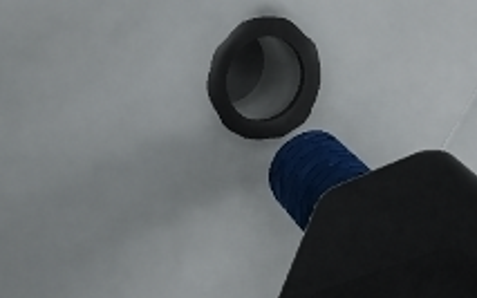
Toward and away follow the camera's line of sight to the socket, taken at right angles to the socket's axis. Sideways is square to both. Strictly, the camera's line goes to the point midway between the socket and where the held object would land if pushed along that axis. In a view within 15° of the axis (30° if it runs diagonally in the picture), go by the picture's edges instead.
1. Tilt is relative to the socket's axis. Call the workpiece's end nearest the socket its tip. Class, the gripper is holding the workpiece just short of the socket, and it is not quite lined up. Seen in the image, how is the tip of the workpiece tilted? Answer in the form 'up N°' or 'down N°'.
up 8°
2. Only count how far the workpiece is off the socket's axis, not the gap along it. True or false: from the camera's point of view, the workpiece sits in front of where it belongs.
False
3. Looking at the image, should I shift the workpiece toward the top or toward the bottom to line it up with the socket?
Shift it toward the top of the image.
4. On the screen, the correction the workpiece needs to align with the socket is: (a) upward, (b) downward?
(a) upward
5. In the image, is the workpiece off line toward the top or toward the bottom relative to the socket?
Toward the bottom
